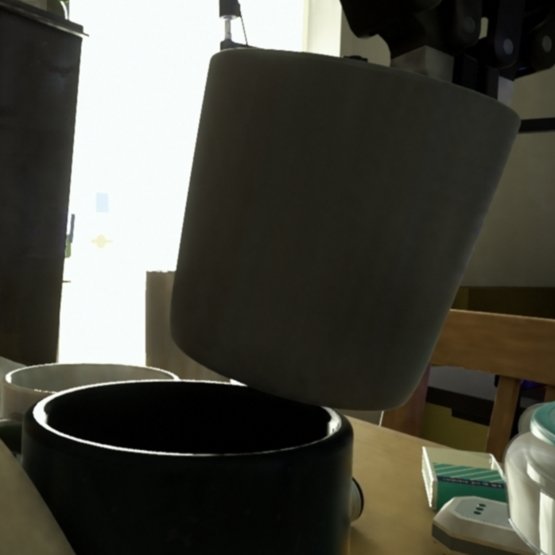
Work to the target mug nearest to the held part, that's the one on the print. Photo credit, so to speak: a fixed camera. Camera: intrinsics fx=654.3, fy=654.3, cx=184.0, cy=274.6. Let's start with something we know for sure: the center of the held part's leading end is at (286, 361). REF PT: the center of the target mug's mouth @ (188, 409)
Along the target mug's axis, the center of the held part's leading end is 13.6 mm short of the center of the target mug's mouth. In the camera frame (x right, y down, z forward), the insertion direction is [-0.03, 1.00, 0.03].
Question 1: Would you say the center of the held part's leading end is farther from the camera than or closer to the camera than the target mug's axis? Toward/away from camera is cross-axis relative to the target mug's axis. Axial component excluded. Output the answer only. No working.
farther
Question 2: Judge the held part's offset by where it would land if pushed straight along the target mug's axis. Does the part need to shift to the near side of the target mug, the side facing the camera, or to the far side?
near
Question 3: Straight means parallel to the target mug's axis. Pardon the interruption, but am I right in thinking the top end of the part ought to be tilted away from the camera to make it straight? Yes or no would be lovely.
Yes
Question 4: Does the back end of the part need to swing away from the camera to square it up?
Yes
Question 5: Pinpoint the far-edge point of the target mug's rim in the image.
(198, 382)
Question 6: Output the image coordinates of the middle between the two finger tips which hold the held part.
(443, 181)
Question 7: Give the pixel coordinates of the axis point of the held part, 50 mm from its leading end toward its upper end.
(328, 205)
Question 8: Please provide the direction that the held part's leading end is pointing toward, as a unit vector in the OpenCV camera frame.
[-0.23, 0.96, 0.17]
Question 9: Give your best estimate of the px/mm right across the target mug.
3.4
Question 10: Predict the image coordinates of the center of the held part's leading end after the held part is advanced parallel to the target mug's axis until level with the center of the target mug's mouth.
(284, 404)
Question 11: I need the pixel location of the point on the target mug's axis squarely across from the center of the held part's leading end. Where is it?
(189, 364)
